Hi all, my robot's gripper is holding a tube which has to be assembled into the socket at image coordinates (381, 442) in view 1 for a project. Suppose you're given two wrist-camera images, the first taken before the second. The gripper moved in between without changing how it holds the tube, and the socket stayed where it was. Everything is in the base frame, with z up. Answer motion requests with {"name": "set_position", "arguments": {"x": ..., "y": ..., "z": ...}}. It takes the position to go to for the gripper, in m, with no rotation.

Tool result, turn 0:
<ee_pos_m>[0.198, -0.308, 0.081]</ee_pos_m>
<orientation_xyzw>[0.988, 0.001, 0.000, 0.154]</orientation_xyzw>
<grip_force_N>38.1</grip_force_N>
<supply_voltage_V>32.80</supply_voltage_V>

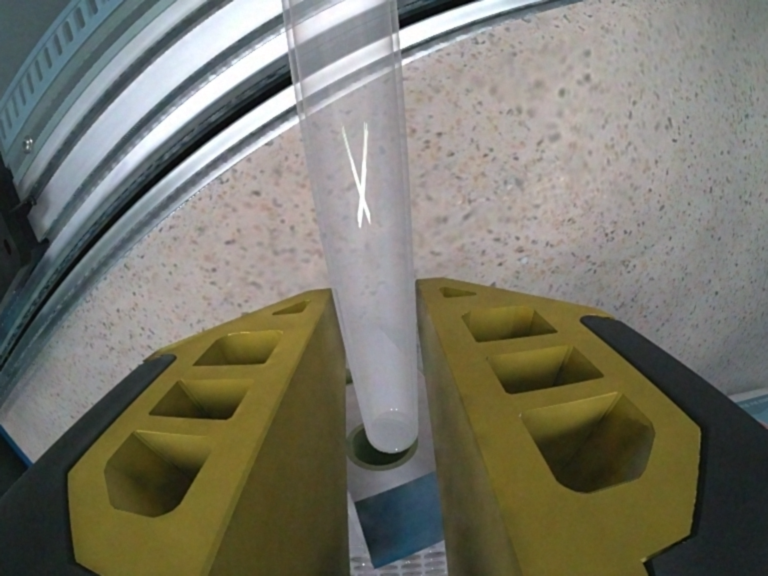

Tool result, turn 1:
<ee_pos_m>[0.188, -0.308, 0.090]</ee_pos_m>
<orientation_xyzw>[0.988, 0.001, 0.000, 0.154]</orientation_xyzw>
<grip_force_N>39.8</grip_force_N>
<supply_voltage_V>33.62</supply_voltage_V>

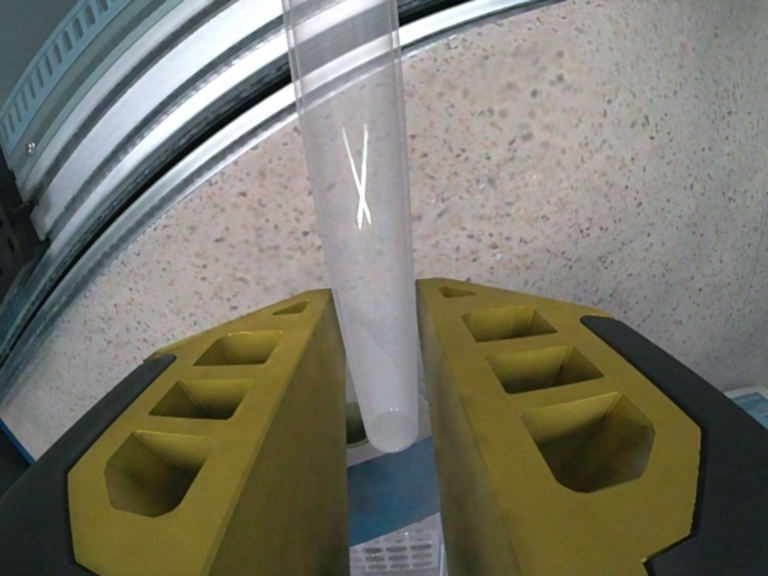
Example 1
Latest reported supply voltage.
33.62 V
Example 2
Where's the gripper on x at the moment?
0.188
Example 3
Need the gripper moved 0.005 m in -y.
{"name": "set_position", "arguments": {"x": 0.188, "y": -0.313, "z": 0.090}}
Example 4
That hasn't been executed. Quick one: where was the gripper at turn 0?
[0.198, -0.308, 0.081]
